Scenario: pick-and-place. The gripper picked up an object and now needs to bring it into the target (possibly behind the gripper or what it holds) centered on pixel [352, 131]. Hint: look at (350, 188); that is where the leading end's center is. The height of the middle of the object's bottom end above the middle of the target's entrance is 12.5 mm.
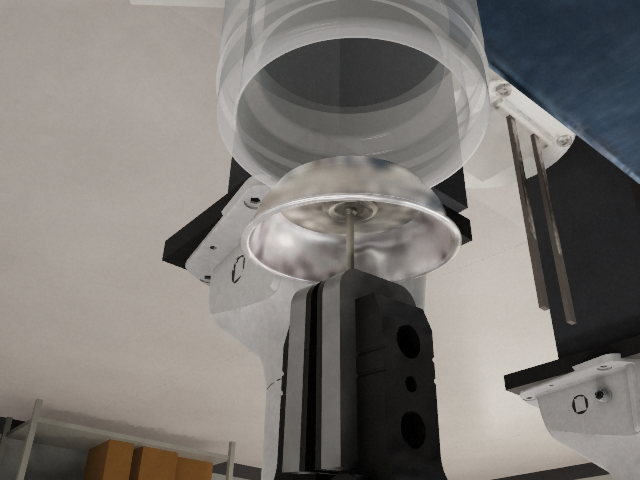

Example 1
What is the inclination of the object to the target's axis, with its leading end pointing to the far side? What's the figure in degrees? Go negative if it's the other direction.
-7
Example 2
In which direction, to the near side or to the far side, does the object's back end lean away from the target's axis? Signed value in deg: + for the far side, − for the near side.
7
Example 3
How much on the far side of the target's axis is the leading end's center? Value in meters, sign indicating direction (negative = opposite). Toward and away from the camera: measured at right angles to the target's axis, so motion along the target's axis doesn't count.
0.0052
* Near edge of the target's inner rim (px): (351, 39)
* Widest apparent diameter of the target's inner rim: 235 px
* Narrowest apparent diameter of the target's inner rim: 157 px
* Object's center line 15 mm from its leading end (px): (350, 249)
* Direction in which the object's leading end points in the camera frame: [0.02, -0.91, 0.42]
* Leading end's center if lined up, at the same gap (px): (352, 174)
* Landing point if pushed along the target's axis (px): (349, 145)
